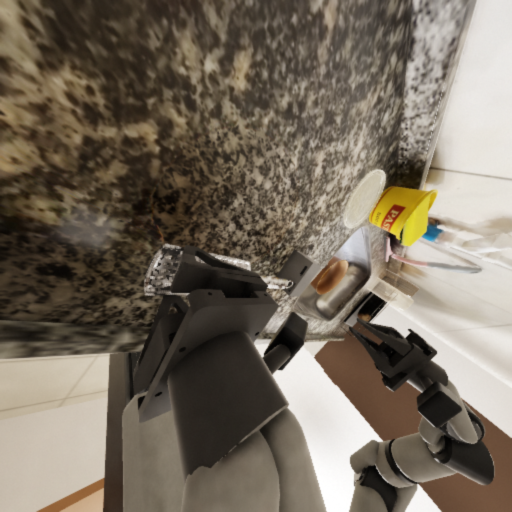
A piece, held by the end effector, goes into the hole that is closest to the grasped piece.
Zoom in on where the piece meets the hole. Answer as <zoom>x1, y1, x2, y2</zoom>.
<zoom>250, 240, 350, 340</zoom>
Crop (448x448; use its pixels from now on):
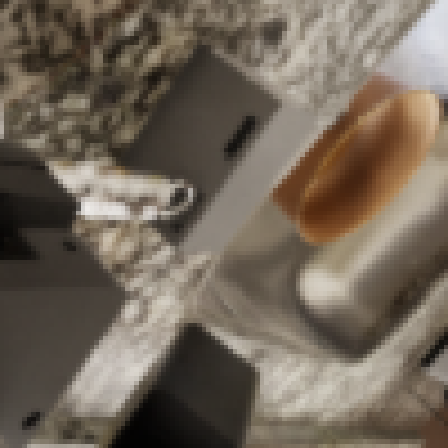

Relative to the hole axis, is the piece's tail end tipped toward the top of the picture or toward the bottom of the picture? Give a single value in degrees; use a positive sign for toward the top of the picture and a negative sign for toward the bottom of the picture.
-1.3

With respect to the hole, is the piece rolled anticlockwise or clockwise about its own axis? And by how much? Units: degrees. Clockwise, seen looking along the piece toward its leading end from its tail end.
Unclear from this view: somewhere between 8.0° clockwise and 20.0° anticlockwise. A closer look or another angle would help.

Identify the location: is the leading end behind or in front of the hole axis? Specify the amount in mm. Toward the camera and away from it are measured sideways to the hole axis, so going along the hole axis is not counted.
Unclear from this view: somewhere between 8 mm in front and 2 mm behind. A closer look or another angle would help.

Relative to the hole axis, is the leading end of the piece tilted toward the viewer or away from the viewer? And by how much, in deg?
2.5° toward
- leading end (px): (189, 200)
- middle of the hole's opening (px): (187, 211)
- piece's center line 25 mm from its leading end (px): (155, 196)
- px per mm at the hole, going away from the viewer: 2.0
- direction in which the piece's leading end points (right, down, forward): [0.71, 0.18, 0.68]
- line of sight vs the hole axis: 31.0°
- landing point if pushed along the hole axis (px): (192, 200)
